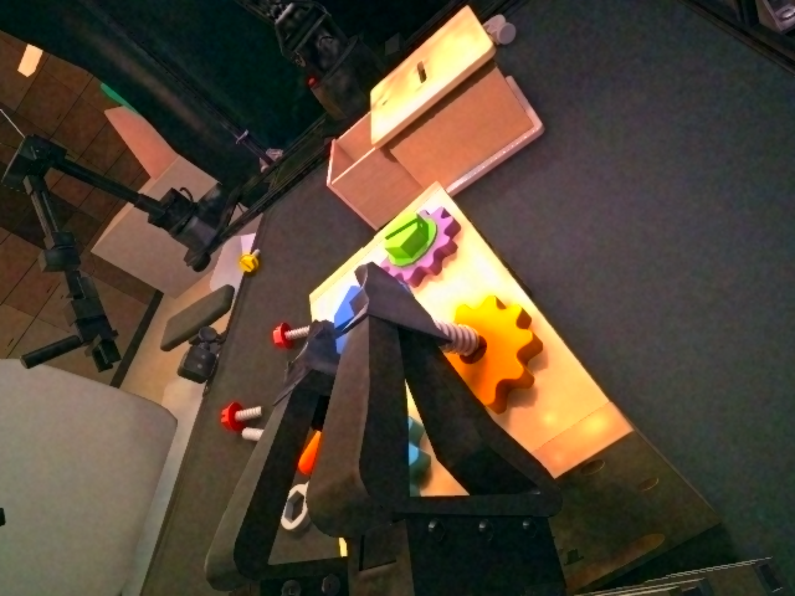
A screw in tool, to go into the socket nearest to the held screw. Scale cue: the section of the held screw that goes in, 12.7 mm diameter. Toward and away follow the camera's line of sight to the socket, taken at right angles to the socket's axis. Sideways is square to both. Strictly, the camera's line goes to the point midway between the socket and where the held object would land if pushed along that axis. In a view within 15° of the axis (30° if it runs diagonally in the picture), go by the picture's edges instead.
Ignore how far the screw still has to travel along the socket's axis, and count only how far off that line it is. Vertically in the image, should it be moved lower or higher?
Lower
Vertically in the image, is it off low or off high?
High
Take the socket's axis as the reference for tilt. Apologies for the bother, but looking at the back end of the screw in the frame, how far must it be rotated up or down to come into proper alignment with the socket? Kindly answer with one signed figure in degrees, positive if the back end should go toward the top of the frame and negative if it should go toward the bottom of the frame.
+20.0°
